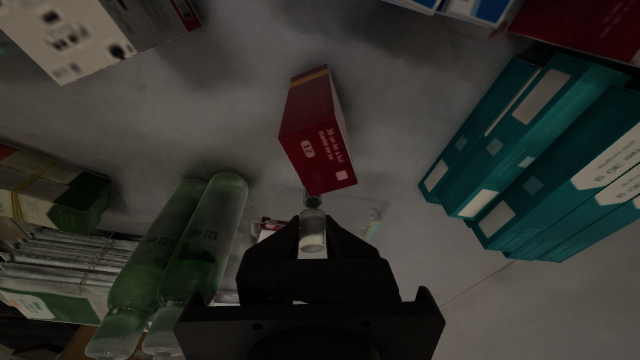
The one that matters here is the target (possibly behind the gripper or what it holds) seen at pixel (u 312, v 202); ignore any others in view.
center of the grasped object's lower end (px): (312, 214)
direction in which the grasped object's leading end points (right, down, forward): [-0.01, -0.79, 0.61]
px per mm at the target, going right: 1.1
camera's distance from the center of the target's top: 20.3 cm
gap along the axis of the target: 15.5 mm
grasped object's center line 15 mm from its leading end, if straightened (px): (312, 229)
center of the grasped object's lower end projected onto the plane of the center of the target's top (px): (312, 200)
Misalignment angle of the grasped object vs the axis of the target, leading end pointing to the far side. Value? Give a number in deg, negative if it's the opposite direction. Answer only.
-11.4
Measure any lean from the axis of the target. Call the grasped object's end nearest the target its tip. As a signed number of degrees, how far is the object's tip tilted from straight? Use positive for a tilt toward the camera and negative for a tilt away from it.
+11.4°
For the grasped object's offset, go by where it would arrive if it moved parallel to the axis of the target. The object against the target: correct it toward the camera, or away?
away
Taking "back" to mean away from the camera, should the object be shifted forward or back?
back
